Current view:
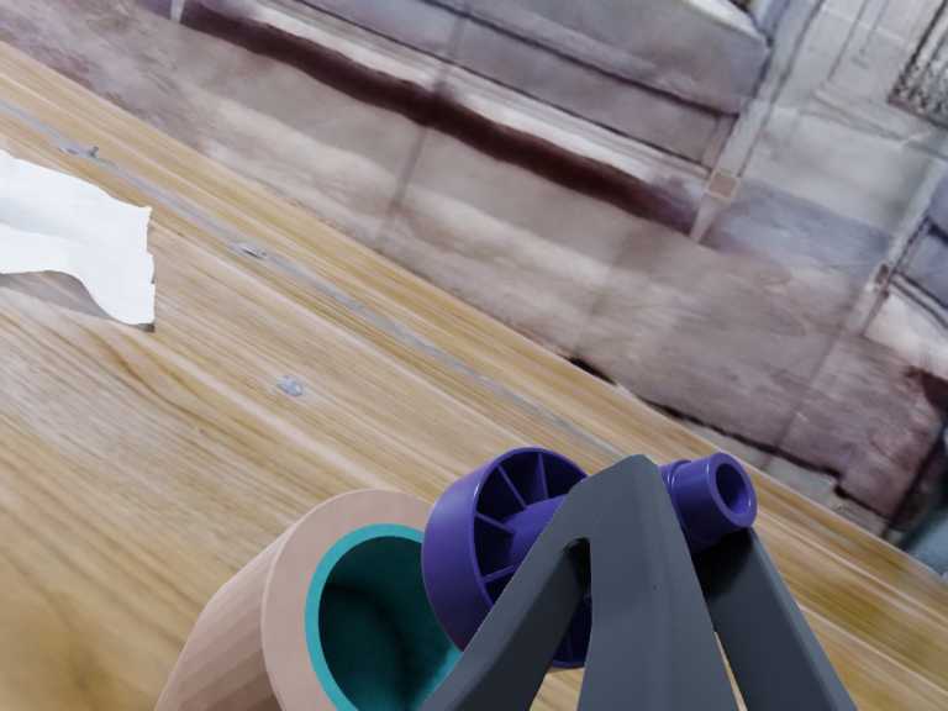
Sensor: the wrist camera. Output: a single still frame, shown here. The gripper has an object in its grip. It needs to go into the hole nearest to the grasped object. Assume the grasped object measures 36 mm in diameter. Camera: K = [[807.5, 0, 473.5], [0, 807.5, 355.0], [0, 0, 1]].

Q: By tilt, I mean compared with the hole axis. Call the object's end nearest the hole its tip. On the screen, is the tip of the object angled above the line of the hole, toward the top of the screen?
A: Yes

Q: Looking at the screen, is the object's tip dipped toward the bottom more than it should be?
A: No
